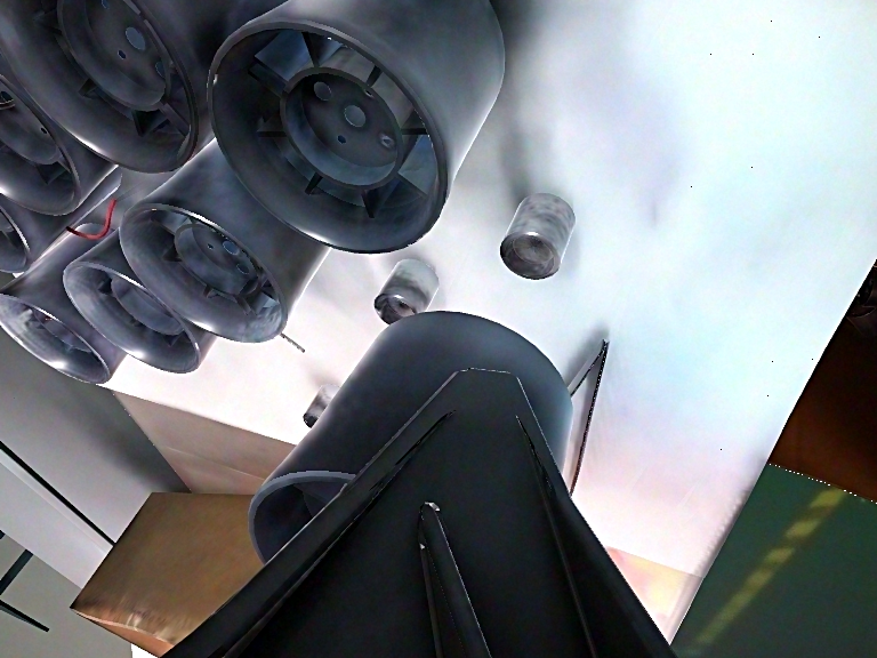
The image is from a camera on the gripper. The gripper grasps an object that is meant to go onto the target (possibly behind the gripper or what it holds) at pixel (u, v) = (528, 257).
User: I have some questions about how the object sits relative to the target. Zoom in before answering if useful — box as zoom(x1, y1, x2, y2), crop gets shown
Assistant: zoom(270, 170, 670, 570)
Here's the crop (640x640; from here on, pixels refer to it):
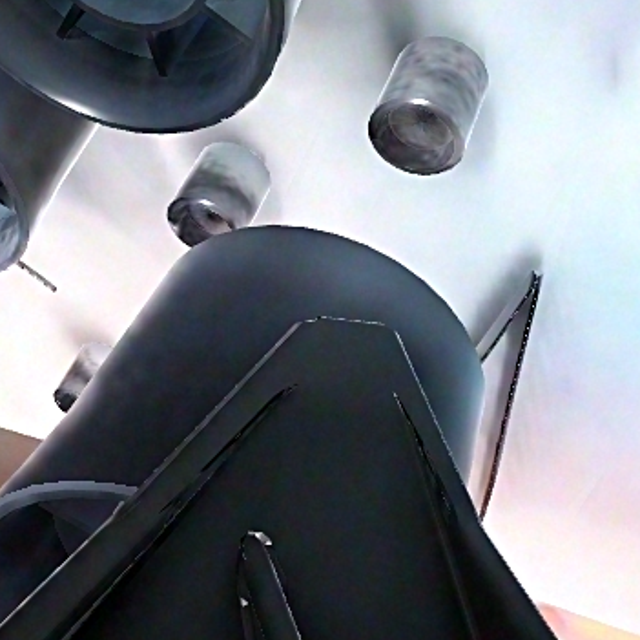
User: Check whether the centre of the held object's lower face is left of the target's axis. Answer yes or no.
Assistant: Yes
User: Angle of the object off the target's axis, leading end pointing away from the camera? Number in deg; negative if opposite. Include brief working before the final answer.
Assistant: Leading end at [311, 367]
10 mm back along its center line: [291, 413]
If it were straight, that would be at [289, 420]
The difference has a component of 6.7 px towards the camera
At about 3.46 px/mm, that's 6.7 / 3.46 = 1.9 mm
Its rear end leans asin(1.9 / 10) = 11° that way, so its leading end points away from the camera
So: 11
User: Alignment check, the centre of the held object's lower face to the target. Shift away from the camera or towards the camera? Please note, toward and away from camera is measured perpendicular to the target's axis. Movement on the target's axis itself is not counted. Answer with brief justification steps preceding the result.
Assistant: Leading end at [311, 367], target at [414, 140]
Gap along the axis ≈ 49.4 mm
Pushed straight on, it lands at [401, 155]
Its miss has a component of 19.0 px away from the camera
Scale that way ≈ 4.08 px/mm
Offset = 19.0 / 4.08 = 4.7 mm
So: Towards
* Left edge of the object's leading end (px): [155, 298]
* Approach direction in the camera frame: [0.36, -0.71, 0.61]
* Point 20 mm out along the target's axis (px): [381, 217]
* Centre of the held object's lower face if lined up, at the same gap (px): [324, 354]
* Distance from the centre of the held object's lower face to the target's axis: 4.8 mm
